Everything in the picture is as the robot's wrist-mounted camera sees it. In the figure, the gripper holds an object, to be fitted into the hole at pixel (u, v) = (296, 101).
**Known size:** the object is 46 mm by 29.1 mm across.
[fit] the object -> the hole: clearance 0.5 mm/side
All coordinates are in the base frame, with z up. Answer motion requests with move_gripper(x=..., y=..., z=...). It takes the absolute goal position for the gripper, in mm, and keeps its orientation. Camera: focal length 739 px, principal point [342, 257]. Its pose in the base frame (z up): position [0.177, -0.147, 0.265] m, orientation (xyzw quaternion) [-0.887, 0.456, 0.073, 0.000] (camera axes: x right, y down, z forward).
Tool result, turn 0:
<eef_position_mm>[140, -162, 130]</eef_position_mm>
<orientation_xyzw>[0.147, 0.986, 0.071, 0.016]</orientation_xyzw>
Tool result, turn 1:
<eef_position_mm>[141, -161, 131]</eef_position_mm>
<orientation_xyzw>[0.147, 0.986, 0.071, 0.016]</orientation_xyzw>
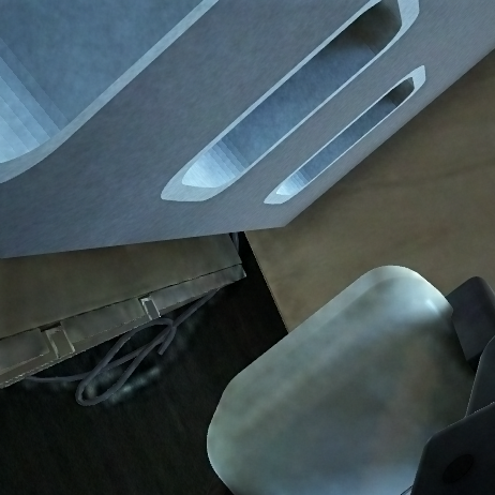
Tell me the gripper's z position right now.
131
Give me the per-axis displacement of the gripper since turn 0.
[1, 1, 1]
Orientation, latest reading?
[0.147, 0.986, 0.071, 0.016]
